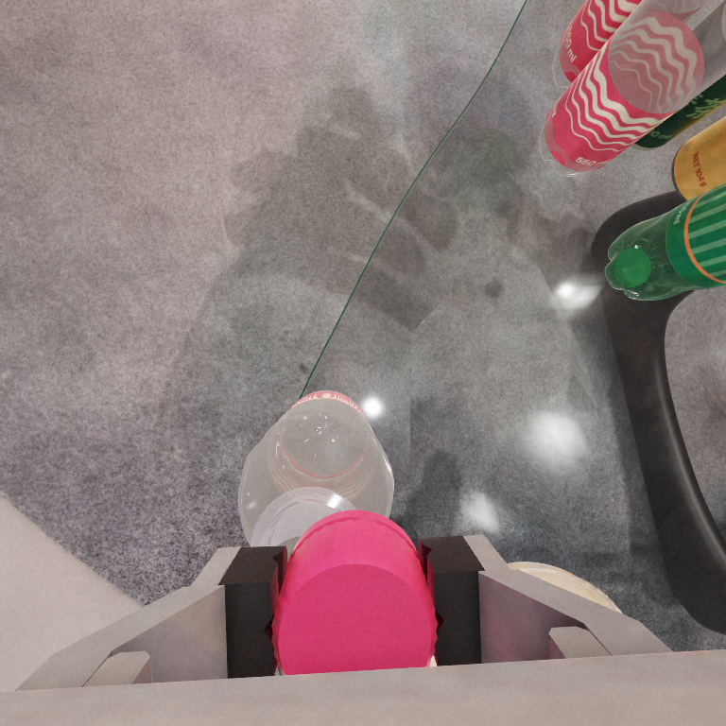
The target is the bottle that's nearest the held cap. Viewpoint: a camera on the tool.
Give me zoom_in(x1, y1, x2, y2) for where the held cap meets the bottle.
zoom_in(120, 356, 490, 726)
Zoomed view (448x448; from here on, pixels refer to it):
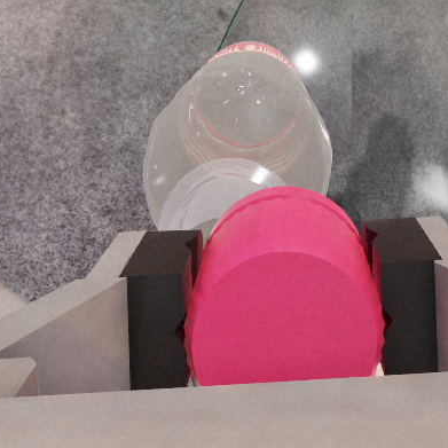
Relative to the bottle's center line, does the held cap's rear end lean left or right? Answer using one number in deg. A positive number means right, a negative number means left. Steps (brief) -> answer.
Leading end at (284, 268)
10 mm back along its center line: (284, 302)
If it were straight, that would be at (287, 302)
The difference has a component of 2.8 px left
At about 6.0 px/mm, that's 2.8 / 6.0 = 0.5 mm
Its rear end leans asin(0.5 / 10) = 3° that way, so its leading end points right
So: -3
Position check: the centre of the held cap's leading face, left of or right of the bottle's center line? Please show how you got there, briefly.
Leading end at (284, 268), bottle at (224, 272)
Gap along the axis ≈ 4.6 mm
Pushed straight on, it lands at (283, 255)
Its miss has a component of 58.6 px right
Scale that way ≈ 5.08 px/mm
Offset = 58.6 / 5.08 = 11.5 mm
So: Right
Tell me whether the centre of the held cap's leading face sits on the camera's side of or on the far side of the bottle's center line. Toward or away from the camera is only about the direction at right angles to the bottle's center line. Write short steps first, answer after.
Leading end at (284, 268), bottle at (224, 272)
Gap along the axis ≈ 4.6 mm
Pushed straight on, it lands at (283, 255)
Its miss has a component of 16.2 px towards the camera
Scale that way ≈ 5.09 px/mm
Offset = 16.2 / 5.09 = 3.2 mm
So: Camera's side
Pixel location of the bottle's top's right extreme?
(289, 271)
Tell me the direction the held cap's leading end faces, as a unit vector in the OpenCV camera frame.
[-0.03, 0.00, 1.00]
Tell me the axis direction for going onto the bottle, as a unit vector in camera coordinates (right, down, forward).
[-0.07, 0.01, 1.00]
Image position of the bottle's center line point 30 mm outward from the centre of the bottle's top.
(205, 404)
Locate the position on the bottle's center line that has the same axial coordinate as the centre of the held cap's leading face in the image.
(222, 286)
